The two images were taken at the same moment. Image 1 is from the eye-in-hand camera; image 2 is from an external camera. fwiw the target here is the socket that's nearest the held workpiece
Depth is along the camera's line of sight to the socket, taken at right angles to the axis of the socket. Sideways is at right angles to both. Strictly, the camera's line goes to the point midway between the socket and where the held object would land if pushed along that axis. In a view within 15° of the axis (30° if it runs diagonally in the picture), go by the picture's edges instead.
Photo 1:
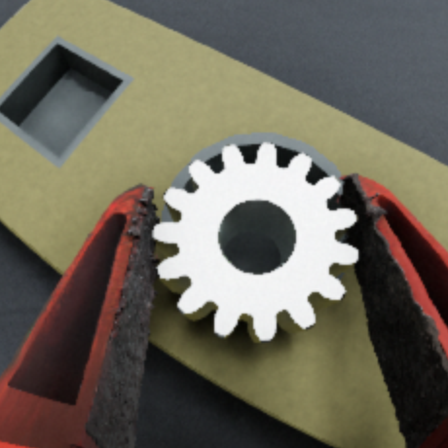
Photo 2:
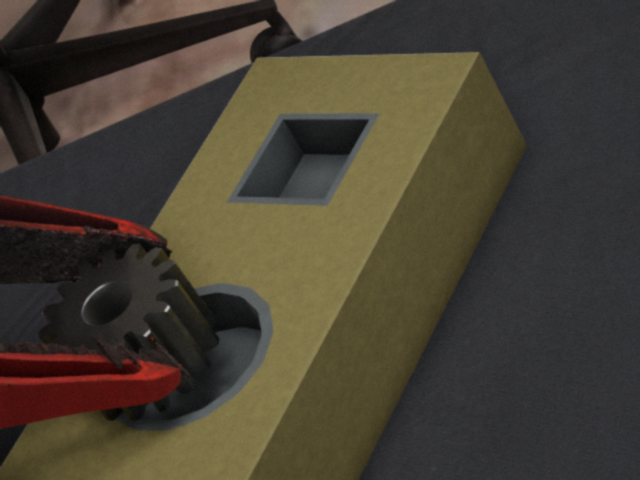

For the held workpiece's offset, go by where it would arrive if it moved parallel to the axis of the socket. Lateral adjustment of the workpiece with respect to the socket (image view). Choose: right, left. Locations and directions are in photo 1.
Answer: Right

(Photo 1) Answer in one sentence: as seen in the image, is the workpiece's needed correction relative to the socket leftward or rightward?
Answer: Its needed correction is rightward.

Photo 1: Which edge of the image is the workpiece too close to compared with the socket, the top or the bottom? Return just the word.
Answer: bottom

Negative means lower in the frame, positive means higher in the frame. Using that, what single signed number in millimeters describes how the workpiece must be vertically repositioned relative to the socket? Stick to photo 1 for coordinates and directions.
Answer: +11 mm
